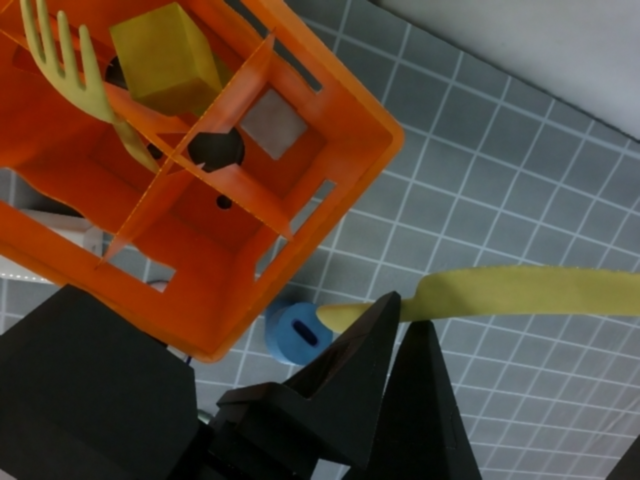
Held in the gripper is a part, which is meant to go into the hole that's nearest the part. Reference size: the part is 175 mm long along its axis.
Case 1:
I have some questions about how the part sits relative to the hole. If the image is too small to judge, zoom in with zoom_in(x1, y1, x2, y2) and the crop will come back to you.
zoom_in(290, 270, 390, 370)
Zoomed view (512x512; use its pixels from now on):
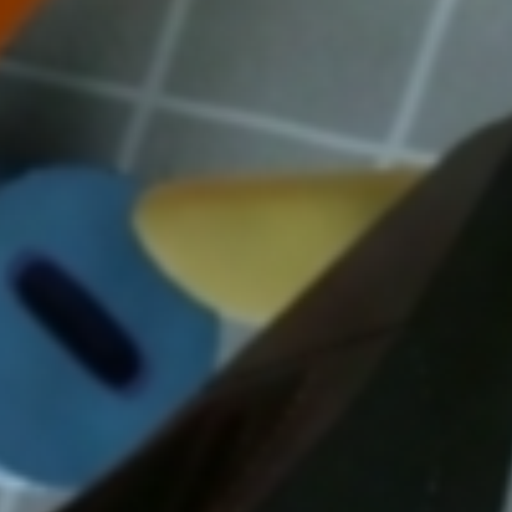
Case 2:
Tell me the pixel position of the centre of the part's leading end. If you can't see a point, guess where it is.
(167, 257)
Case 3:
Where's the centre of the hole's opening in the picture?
(79, 322)
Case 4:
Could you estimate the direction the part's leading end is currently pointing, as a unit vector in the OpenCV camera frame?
[-0.44, 0.28, 0.86]
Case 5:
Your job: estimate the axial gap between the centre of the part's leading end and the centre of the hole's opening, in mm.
30 mm
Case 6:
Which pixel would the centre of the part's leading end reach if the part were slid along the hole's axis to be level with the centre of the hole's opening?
(87, 274)
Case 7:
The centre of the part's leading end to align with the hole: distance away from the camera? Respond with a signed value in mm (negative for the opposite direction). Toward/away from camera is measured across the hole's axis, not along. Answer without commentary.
-2
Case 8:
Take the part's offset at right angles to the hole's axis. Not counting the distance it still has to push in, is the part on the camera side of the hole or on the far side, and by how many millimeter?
On the far side, 2 mm.
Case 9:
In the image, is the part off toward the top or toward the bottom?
Top
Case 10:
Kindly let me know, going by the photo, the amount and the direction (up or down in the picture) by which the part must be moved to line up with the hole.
Down, 7 mm
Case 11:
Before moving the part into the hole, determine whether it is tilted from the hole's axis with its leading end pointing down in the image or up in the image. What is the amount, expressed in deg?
Up, 2 degrees
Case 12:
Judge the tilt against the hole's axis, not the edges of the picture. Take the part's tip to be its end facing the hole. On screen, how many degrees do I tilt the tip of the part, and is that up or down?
2°, down
